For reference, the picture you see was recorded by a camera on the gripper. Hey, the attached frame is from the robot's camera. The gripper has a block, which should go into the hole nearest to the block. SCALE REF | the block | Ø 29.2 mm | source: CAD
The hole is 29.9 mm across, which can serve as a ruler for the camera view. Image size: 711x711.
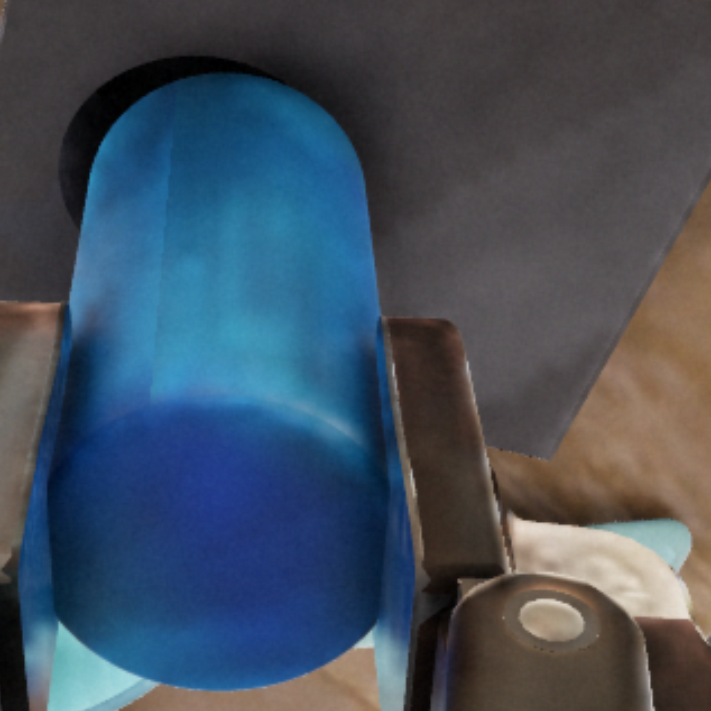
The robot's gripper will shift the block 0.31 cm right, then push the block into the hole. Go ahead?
Not yet. That move goes the wrong way. Tilt the block's back end 7 deg to the far side, pivoting on its leading end. Move the block 0.31 cm left. Then push it straight in.

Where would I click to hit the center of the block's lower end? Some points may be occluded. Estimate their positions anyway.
(227, 198)

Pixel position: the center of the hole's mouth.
(198, 178)

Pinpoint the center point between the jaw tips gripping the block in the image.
(221, 395)

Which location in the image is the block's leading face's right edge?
(364, 204)

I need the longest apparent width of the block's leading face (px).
276 px

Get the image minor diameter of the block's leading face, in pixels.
245 px

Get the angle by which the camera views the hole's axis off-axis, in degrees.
34 deg

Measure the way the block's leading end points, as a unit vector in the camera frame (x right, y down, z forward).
[-0.03, -0.56, 0.83]

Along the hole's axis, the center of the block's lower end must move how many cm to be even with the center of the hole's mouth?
0.35 cm

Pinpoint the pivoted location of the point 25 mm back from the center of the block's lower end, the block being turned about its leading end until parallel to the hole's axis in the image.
(223, 349)

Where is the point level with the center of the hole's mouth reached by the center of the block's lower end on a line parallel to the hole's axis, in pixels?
(228, 180)
